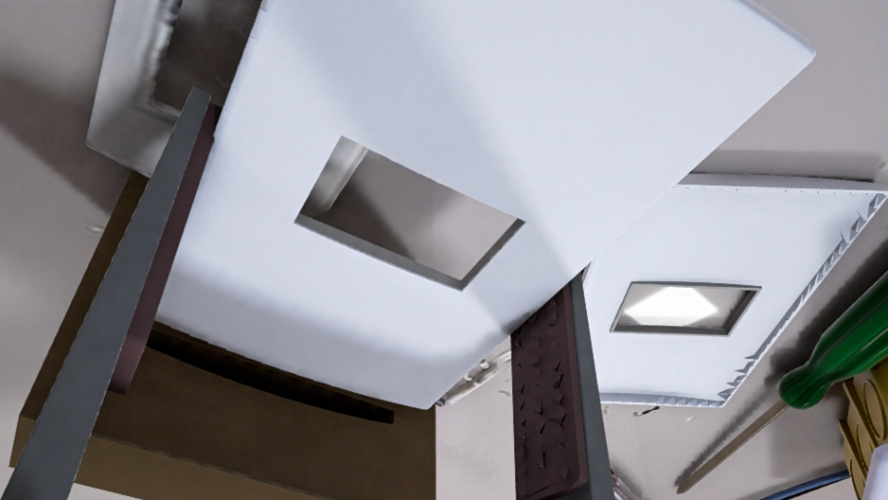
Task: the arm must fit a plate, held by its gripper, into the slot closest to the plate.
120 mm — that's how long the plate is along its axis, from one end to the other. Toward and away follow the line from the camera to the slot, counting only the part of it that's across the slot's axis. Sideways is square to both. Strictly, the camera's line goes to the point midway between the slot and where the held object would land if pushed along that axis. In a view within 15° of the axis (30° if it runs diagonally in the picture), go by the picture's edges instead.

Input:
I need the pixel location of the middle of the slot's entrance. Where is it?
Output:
x=269, y=381
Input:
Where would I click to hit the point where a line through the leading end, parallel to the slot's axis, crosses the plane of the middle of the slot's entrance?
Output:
x=277, y=392
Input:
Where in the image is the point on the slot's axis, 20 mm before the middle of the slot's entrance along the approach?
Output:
x=296, y=344
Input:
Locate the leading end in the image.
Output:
x=297, y=366
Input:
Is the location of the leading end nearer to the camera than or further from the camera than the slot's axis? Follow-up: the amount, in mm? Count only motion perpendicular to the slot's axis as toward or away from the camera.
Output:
nearer, 1.6 mm
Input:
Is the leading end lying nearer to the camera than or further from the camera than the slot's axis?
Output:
nearer
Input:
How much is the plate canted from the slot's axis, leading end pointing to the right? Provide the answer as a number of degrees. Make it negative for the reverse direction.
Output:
1
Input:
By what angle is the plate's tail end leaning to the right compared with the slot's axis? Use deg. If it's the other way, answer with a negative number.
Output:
-1
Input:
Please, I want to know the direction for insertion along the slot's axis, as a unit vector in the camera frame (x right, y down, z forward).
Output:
[-0.48, 0.53, 0.70]
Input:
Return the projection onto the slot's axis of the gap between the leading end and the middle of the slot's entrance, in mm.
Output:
14.9 mm
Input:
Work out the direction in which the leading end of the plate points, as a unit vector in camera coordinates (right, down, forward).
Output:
[-0.46, 0.54, 0.71]
